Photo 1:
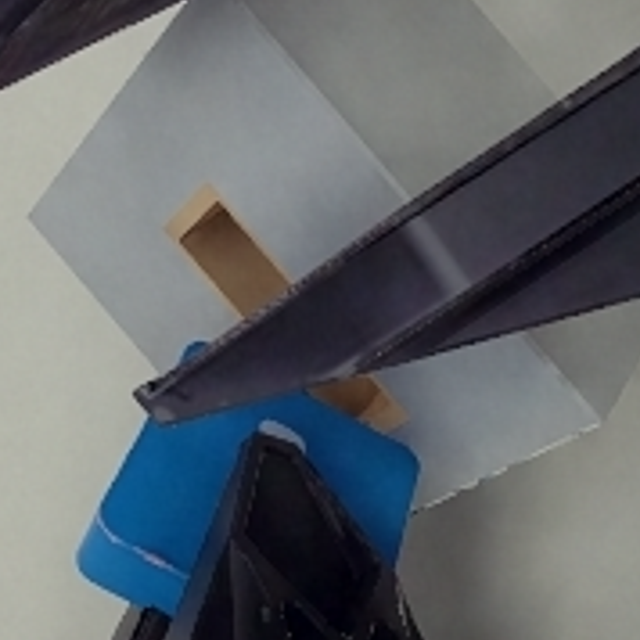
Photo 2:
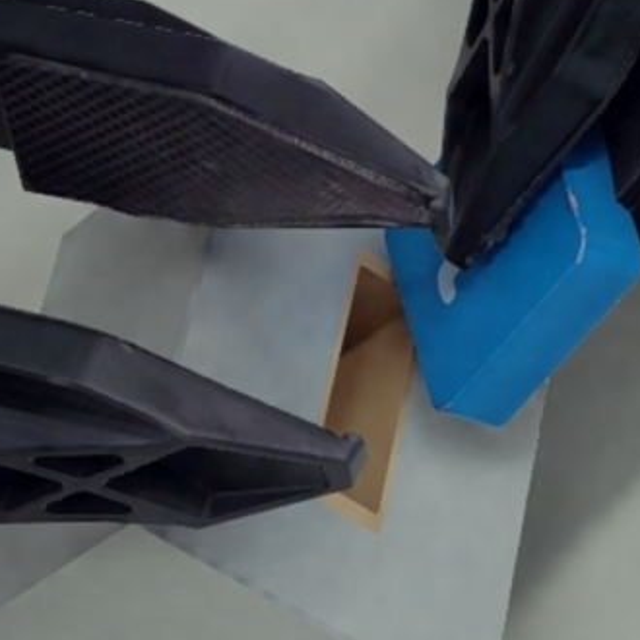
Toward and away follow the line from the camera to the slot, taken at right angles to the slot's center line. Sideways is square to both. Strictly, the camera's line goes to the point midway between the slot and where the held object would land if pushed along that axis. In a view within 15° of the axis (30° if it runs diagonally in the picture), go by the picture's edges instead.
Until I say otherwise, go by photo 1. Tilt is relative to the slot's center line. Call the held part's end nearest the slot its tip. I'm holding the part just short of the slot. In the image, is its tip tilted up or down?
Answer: Up
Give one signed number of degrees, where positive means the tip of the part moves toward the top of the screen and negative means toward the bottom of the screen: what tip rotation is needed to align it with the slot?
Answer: -15
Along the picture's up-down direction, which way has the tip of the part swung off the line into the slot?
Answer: Upward
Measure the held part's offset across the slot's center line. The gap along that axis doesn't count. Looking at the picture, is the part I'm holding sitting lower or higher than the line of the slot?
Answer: lower
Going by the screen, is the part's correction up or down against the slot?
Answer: The correction is up on the screen.
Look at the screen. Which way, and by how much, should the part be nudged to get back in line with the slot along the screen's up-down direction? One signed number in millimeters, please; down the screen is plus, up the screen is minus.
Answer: -9.7 mm
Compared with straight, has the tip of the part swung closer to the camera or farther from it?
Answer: farther
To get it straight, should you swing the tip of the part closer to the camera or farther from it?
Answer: closer
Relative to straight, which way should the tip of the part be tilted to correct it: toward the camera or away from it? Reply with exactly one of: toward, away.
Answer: toward
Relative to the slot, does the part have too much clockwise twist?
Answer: No.
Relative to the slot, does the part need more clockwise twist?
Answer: Yes.
